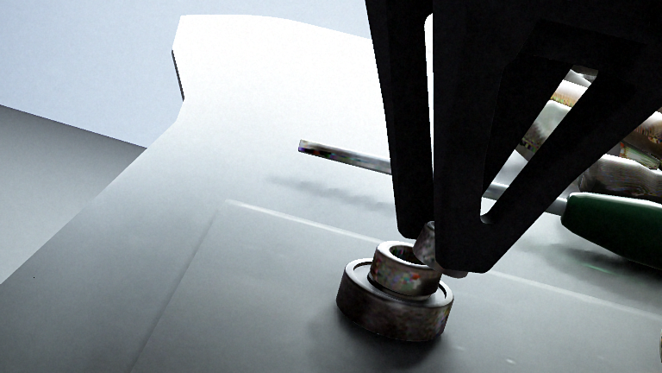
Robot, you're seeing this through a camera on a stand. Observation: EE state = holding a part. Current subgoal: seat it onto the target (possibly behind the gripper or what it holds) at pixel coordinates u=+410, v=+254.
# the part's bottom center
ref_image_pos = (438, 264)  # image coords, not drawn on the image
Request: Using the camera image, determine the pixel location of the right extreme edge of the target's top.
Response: (445, 265)
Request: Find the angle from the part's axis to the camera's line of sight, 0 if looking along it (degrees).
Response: 76
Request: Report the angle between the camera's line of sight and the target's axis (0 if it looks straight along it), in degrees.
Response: 71
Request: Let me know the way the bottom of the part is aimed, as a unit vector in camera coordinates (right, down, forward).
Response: [-0.43, 0.88, 0.22]
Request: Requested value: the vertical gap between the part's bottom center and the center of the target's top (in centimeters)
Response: 0.19
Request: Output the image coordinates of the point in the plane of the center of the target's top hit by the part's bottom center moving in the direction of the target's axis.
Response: (436, 271)
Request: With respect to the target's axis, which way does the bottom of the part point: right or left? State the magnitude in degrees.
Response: 10° left
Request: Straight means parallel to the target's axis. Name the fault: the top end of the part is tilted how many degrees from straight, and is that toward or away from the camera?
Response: 5 degrees away from the camera
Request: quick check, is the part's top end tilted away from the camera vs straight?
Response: yes
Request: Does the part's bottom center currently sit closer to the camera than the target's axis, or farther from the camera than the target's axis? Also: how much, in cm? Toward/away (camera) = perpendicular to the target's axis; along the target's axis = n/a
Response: 0.63 cm closer
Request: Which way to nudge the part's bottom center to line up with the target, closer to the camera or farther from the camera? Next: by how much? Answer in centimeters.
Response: 0.63 cm farther
